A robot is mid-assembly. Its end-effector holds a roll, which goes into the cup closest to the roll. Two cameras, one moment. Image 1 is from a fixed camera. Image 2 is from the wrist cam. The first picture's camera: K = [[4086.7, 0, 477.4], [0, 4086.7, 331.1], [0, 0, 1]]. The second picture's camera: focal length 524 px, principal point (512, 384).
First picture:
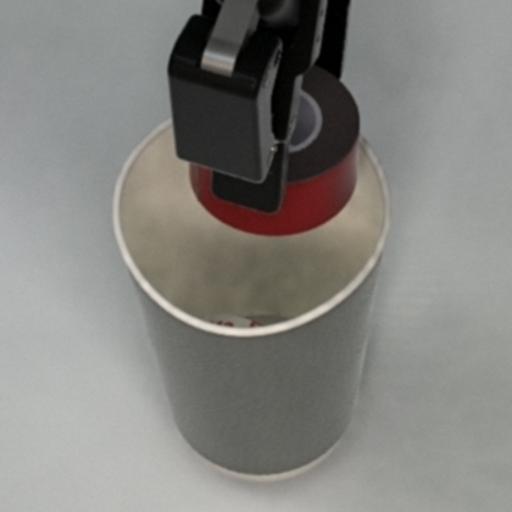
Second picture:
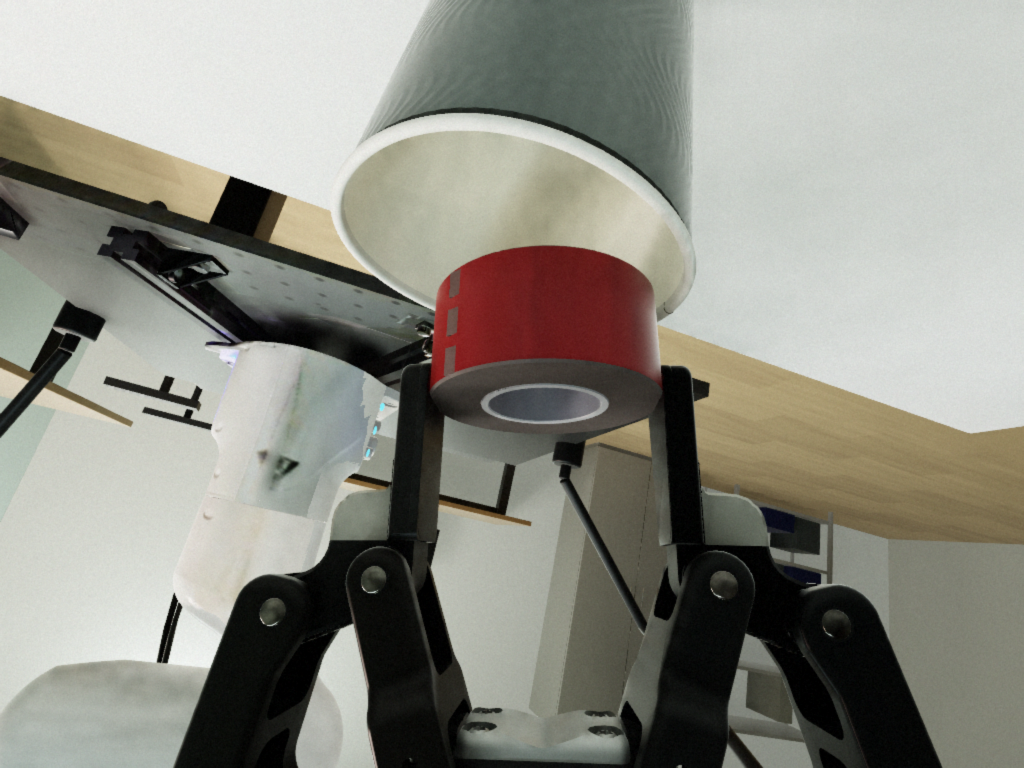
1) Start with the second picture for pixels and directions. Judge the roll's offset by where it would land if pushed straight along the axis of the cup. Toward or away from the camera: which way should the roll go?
Toward the camera
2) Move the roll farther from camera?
No
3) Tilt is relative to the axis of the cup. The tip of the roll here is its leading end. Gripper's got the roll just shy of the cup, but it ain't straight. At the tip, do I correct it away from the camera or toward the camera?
Toward
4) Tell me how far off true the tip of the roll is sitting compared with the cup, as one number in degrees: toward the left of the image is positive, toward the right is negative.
11°
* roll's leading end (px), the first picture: (272, 172)
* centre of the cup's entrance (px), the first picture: (251, 210)
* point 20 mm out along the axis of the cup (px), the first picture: (249, 178)
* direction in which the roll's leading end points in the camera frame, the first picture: [-0.06, 0.62, 0.78]
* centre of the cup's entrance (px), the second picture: (508, 262)
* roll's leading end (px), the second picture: (543, 307)
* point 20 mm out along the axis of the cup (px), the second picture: (491, 335)
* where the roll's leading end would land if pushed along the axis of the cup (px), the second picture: (549, 276)
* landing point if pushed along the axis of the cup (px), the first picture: (273, 186)
